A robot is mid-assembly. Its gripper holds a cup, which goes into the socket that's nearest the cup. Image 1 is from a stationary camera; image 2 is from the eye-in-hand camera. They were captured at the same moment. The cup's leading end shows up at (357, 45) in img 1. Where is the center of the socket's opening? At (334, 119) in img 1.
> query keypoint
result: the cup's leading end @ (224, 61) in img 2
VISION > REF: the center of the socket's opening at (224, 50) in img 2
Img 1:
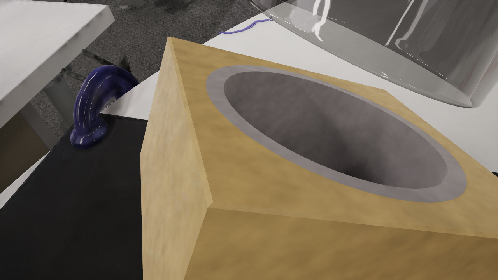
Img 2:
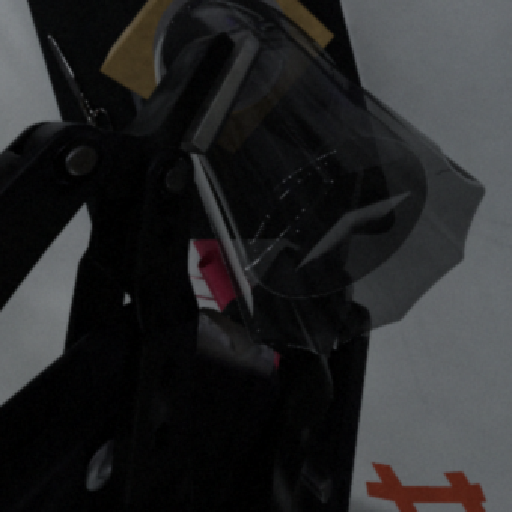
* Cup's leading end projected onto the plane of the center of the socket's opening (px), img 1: (324, 120)
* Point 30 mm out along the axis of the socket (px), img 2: (236, 64)
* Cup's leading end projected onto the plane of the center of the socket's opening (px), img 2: (215, 49)

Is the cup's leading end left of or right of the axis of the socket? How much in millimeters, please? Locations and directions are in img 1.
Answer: Left, 2.9 mm

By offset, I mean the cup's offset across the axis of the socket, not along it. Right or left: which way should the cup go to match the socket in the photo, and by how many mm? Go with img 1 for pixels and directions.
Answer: Right, 2.9 mm
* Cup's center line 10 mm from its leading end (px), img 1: (373, 14)

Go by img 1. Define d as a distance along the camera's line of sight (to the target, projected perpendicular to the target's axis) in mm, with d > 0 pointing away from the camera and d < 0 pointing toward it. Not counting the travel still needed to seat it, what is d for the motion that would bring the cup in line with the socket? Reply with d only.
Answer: 5.4

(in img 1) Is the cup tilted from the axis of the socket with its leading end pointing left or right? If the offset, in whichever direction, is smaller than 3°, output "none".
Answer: Left
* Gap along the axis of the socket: 26.5 mm
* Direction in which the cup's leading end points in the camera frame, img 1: [-0.39, 0.83, 0.41]

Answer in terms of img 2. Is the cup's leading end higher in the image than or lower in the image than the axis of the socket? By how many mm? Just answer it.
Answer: Higher, 1.2 mm

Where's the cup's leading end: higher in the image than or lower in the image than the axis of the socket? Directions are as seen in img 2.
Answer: Higher
